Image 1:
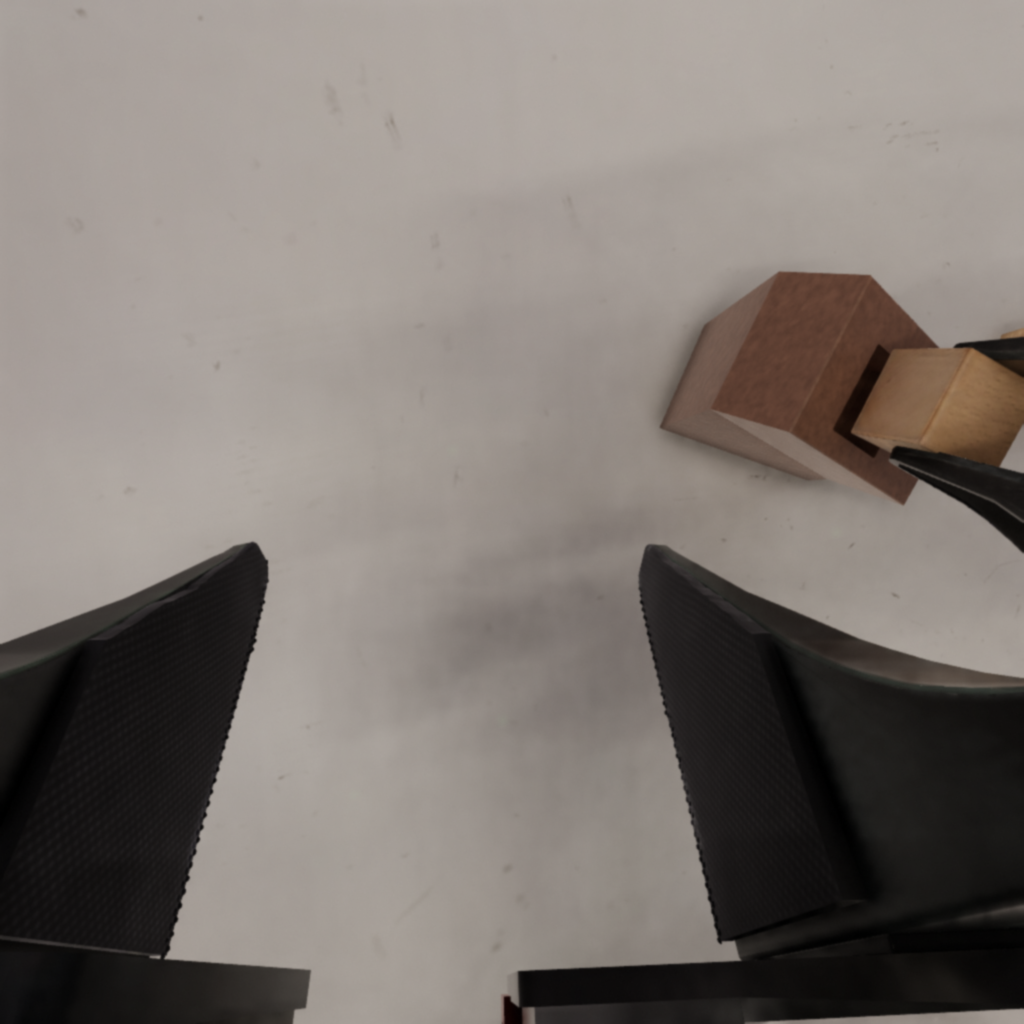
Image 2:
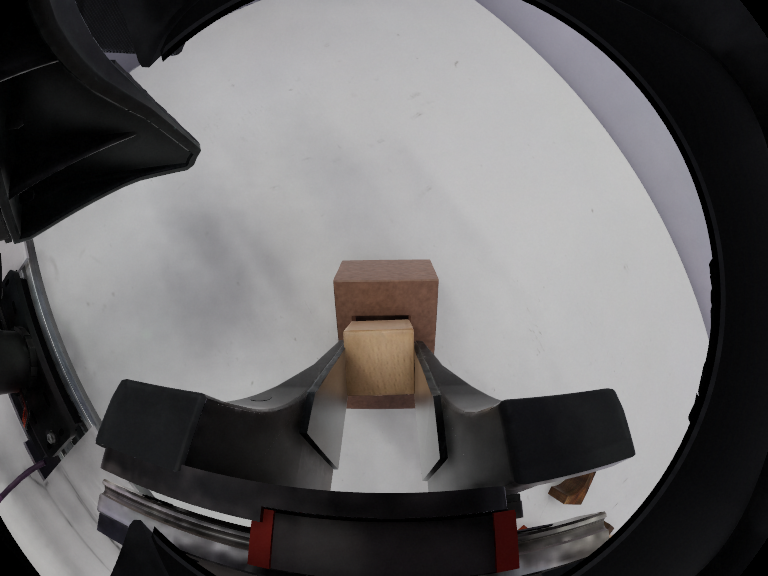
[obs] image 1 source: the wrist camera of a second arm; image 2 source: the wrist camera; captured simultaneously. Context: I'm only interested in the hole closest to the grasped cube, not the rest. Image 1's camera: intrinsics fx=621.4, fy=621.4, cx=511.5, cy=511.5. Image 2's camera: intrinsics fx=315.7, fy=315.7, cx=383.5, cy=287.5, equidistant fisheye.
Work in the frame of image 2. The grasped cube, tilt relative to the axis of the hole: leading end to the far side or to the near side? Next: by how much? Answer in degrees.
far side, 20°
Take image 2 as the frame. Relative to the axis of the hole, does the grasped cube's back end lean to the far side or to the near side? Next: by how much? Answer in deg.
near side, 20°
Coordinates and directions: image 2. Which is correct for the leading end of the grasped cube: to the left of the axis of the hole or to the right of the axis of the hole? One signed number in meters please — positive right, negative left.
0.000
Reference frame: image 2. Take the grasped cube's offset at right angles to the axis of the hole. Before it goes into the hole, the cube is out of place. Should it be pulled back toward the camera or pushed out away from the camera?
Pushed out
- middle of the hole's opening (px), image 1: x=876, y=403
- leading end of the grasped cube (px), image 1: x=903, y=408
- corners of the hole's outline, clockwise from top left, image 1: x=878, y=343, x=917, y=379, x=873, y=458, x=832, y=429
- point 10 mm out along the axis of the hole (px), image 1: x=903, y=409
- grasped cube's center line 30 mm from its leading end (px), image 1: x=982, y=416
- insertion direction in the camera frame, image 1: [-0.46, -0.35, 0.81]
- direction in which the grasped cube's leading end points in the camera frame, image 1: [-0.17, -0.24, 0.96]
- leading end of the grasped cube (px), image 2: x=381, y=348
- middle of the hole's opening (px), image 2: x=381, y=340
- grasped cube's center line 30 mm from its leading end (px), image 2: x=379, y=363
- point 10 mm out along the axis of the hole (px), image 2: x=381, y=350
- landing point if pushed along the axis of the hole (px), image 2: x=381, y=337
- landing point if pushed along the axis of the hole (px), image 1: x=873, y=401
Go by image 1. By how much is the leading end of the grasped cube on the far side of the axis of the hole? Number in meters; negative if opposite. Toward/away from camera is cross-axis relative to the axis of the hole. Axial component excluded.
-0.002
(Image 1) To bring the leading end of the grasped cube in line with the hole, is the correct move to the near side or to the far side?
far side
